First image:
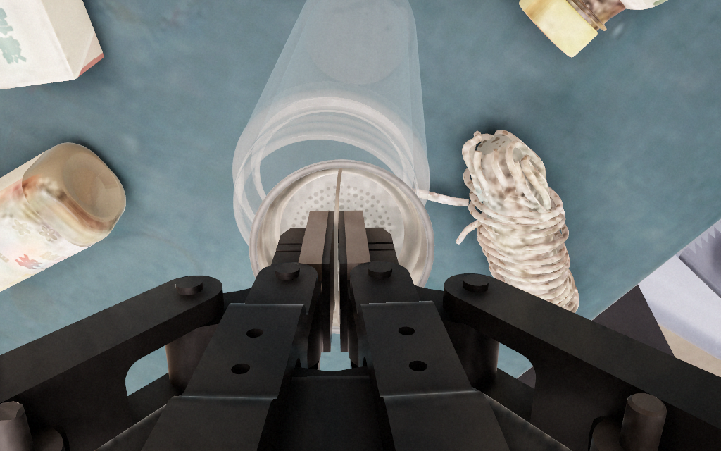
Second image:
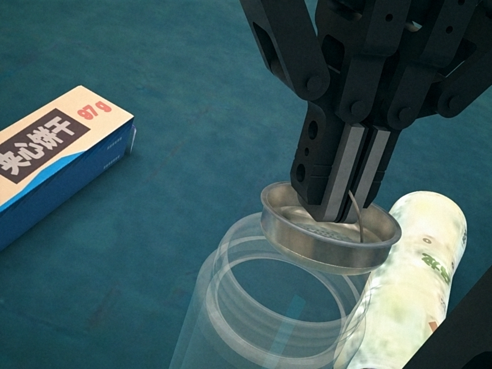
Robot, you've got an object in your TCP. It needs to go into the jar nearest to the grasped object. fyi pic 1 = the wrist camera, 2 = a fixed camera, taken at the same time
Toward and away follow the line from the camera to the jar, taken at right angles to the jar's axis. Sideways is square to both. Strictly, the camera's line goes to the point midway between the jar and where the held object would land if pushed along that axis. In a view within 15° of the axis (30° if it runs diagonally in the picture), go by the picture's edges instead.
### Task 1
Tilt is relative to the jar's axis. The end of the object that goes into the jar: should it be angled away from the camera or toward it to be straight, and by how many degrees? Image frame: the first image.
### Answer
Toward the camera, 18°
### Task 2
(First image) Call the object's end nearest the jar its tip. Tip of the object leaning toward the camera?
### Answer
No
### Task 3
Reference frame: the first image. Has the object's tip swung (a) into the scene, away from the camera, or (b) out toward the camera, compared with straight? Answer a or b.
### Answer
a
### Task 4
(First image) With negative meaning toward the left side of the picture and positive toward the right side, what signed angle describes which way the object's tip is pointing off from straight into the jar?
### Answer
-2°
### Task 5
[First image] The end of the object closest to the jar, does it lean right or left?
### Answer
It leans left.
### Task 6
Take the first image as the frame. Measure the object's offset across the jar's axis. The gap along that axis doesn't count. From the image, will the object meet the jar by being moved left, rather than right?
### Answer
Yes
